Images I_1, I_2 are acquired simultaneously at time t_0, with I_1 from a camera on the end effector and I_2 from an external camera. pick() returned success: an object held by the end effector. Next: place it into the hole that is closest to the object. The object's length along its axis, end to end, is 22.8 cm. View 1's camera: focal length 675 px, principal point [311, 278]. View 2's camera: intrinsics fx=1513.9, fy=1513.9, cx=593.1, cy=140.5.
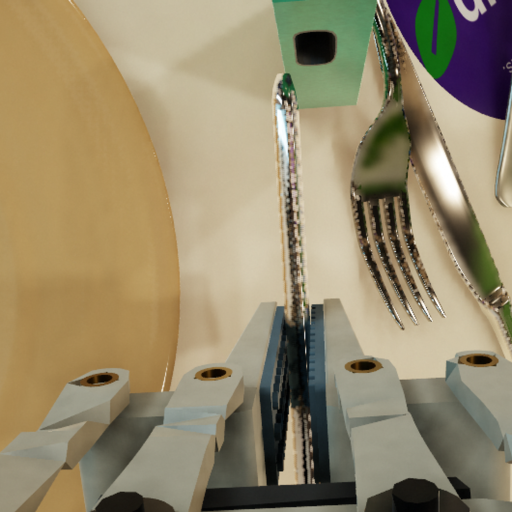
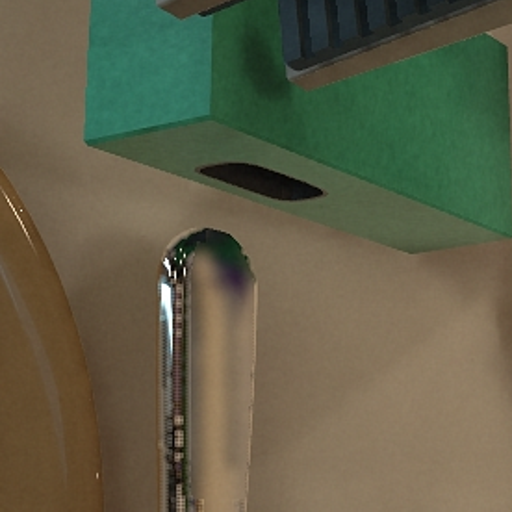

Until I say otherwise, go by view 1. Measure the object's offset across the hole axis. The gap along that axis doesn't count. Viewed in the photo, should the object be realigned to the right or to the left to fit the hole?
Right

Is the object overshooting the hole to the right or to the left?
left

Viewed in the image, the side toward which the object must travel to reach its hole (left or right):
Right

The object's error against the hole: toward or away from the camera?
Toward

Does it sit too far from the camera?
No.
